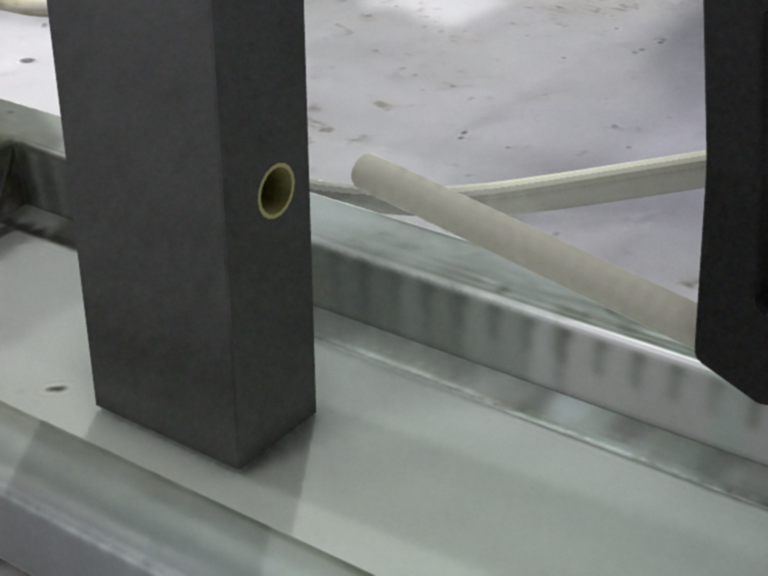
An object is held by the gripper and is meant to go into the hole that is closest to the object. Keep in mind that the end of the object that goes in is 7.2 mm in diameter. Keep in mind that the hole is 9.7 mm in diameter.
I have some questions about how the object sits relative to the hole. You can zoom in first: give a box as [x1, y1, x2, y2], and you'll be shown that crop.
[200, 40, 500, 340]
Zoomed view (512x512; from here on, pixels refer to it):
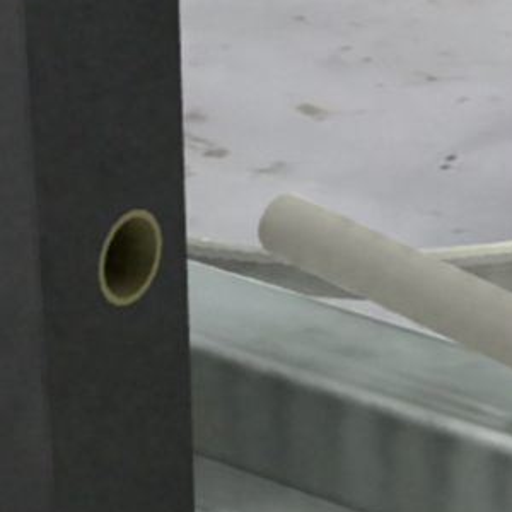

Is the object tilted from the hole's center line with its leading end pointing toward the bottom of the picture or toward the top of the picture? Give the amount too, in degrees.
8 degrees up

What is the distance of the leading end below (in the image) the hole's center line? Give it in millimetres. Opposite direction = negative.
-8.8

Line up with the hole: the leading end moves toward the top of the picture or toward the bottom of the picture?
down

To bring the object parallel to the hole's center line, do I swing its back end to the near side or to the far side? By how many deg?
0 degrees

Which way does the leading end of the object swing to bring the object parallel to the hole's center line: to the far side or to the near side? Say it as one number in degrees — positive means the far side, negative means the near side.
0
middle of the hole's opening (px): [130, 257]
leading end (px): [276, 220]
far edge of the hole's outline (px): [154, 264]
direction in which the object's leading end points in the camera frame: [-0.77, -0.40, 0.49]
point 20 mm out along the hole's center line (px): [270, 301]
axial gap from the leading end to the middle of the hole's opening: 17.6 mm
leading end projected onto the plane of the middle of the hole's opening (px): [152, 183]
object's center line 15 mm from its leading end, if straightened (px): [388, 253]
